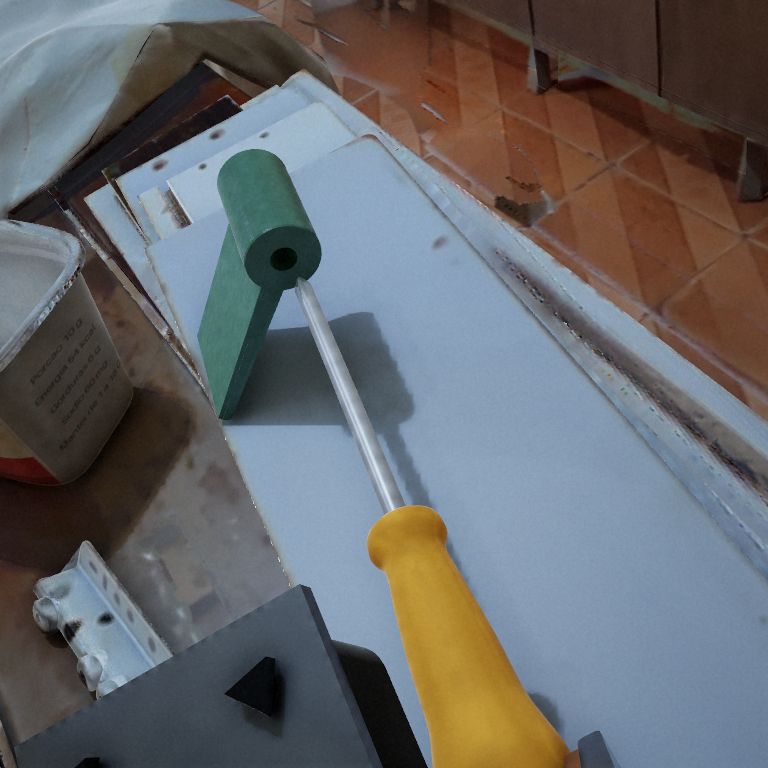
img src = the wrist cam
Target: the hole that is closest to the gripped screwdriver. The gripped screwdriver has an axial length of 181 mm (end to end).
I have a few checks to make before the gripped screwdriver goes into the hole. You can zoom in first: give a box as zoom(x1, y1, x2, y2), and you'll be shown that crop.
zoom(230, 230, 350, 350)
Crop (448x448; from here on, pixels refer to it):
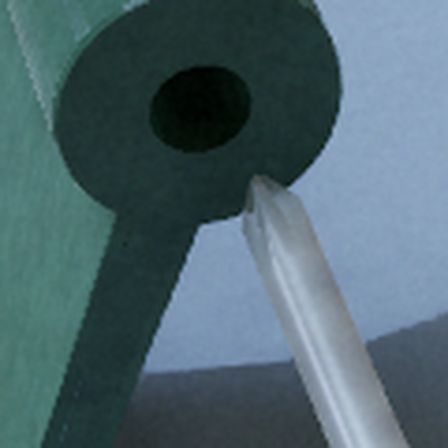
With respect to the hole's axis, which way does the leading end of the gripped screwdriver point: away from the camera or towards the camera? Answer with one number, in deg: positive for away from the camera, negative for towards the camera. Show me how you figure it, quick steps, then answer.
Leading end at (255, 176)
30 mm back along its center line: (362, 435)
If it were straight, that would be at (363, 440)
The difference has a component of 5.0 px towards the camera
At about 10.69 px/mm, that's 5.0 / 10.69 = 0.5 mm
Its back end leans asin(0.5 / 30) = 1° that way, so its leading end points away from the camera
=> +1
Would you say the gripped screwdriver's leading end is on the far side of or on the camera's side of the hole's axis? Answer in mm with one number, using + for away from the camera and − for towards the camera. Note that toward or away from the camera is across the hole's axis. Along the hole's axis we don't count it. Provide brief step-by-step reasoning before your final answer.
Leading end at (255, 176), hole at (200, 109)
Gap along the axis ≈ 3.5 mm
Pushed straight in, it lands at (244, 148)
Its miss has a component of 52.4 px away from the camera
Scale that way ≈ 10.8 px/mm
Offset = 52.4 / 10.8 = 4.9 mm
=> +4.9
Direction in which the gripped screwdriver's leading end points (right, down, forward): [-0.31, -0.66, 0.68]
